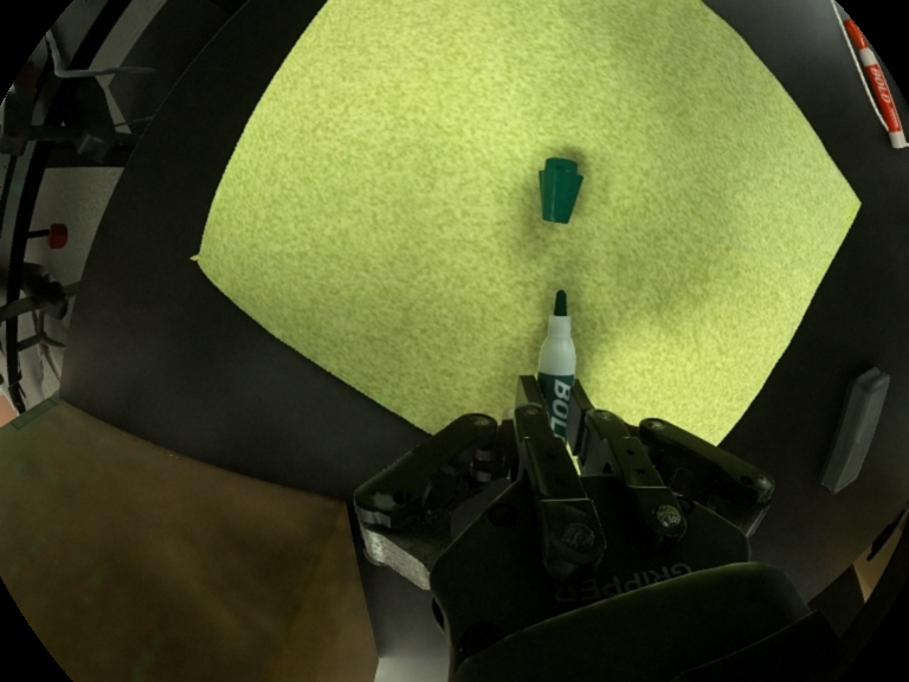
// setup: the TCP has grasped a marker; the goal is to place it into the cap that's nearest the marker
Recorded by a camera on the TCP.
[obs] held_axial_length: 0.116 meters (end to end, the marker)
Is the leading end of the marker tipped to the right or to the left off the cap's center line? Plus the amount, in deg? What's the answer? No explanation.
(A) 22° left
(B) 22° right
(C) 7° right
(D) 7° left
D
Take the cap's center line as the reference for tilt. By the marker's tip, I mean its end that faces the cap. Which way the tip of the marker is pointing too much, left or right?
It points too much to the left.
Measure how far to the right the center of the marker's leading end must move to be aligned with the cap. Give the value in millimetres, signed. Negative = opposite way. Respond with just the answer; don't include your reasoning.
-7
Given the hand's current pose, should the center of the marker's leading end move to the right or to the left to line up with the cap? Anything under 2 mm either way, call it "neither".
Left
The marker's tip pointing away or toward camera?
away
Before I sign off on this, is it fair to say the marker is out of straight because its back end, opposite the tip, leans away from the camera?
No
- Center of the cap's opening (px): (555, 221)
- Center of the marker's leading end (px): (561, 289)
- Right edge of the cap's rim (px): (567, 223)
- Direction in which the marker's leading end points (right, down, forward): [0.03, -0.99, -0.11]
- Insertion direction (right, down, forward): [0.10, -0.94, -0.33]
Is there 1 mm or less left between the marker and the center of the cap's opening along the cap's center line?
No
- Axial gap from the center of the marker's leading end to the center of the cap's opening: 30 mm
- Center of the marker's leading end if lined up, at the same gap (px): (546, 285)
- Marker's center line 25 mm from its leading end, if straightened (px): (551, 341)
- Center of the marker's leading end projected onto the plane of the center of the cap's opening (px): (571, 224)
